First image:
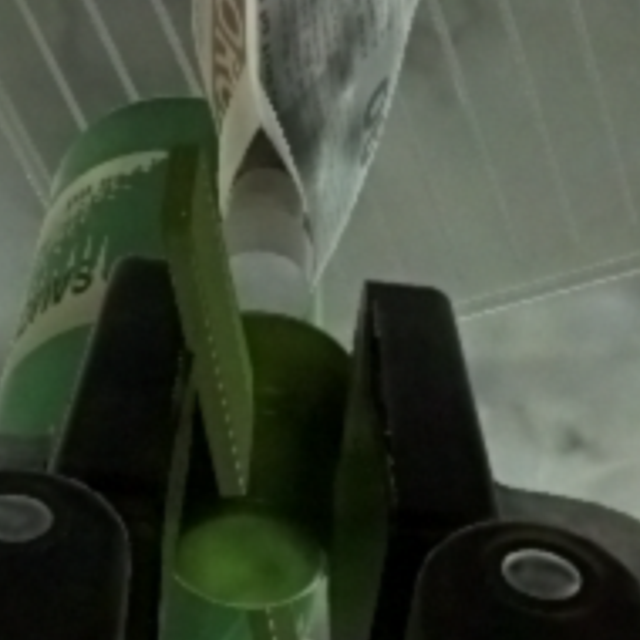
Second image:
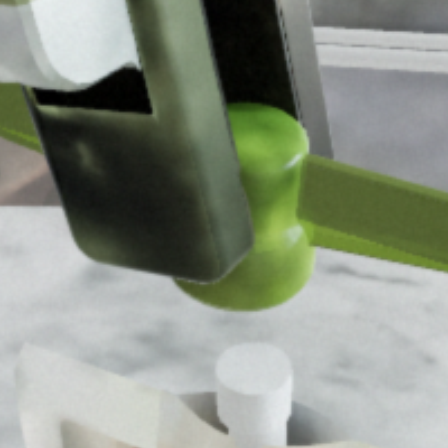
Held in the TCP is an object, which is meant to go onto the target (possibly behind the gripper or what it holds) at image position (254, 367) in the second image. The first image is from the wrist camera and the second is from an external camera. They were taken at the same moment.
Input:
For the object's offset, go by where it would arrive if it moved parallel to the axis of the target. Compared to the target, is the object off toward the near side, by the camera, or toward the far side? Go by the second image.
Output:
Toward the far side, 2 mm.
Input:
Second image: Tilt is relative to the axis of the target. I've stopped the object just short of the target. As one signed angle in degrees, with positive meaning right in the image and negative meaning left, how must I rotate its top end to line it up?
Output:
-4°
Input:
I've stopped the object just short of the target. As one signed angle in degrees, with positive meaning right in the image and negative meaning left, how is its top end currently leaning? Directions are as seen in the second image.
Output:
4°
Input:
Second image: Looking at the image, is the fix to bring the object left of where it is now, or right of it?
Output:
The fix is to bring it right.
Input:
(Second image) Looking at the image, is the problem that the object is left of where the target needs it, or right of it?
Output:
It's left of it.
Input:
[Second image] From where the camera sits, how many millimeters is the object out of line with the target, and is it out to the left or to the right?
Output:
2 mm, to the left
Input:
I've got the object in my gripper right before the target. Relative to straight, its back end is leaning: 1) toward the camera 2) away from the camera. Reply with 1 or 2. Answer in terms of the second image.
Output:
1
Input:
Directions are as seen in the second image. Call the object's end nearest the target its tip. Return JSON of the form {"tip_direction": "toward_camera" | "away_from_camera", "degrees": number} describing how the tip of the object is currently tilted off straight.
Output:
{"tip_direction": "away_from_camera", "degrees": 3}
